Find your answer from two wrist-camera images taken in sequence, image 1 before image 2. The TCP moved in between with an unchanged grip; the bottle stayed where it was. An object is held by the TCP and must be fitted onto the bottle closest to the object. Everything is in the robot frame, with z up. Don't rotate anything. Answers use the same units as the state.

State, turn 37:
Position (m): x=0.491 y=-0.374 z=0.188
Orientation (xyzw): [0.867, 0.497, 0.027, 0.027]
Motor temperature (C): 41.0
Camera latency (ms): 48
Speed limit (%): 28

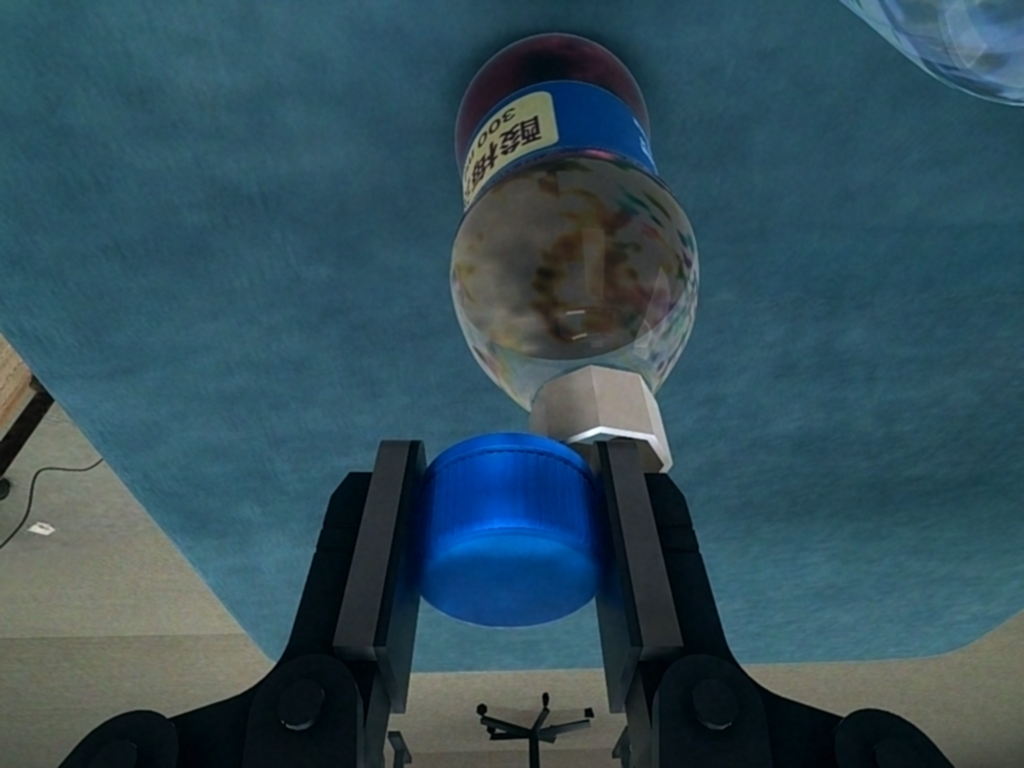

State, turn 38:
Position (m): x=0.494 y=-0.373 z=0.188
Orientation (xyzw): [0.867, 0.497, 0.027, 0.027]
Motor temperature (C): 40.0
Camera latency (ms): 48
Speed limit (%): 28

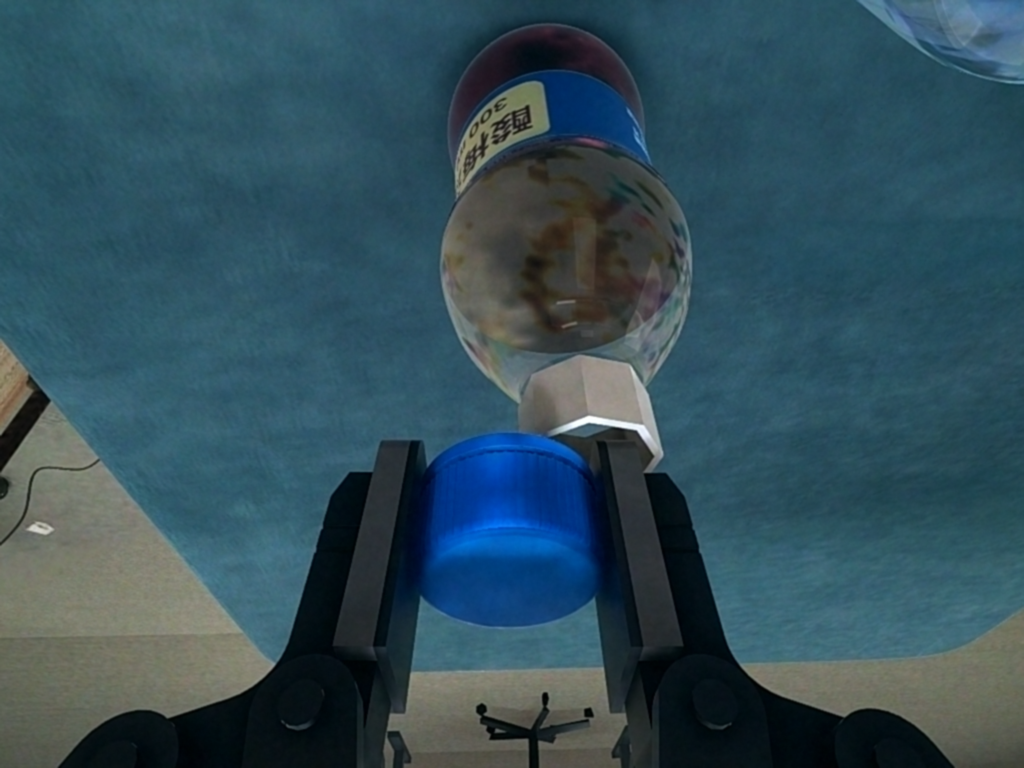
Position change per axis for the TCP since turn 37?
x=0.003 y=0.001 z=0.000
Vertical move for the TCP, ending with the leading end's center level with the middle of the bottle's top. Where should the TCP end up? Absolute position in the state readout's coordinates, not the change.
x=0.494 y=-0.373 z=0.184
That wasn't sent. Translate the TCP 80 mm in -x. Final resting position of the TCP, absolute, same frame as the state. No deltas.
x=0.414 y=-0.373 z=0.188
